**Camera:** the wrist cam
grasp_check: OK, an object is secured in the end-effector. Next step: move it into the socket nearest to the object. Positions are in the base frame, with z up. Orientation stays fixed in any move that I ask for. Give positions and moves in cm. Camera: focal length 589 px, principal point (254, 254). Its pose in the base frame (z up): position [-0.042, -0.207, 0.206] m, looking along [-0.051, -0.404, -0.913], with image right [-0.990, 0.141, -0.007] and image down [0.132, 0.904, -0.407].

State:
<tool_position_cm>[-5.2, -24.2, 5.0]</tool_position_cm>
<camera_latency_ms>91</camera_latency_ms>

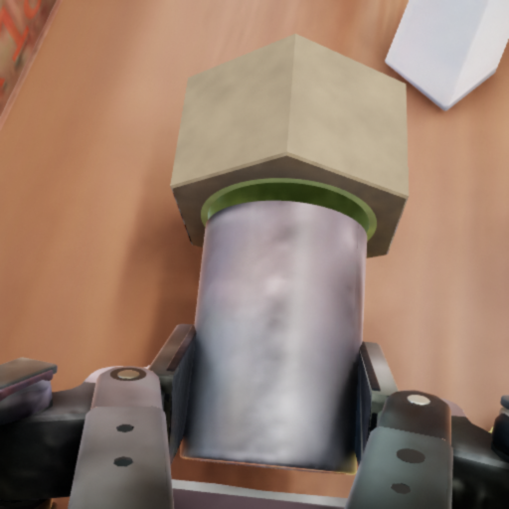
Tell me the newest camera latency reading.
91 ms
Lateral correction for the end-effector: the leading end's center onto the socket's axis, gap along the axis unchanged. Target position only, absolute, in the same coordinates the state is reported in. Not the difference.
[-5.2, -24.2, 4.7]
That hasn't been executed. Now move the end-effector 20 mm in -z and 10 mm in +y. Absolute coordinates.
[-5.2, -23.2, 3.0]
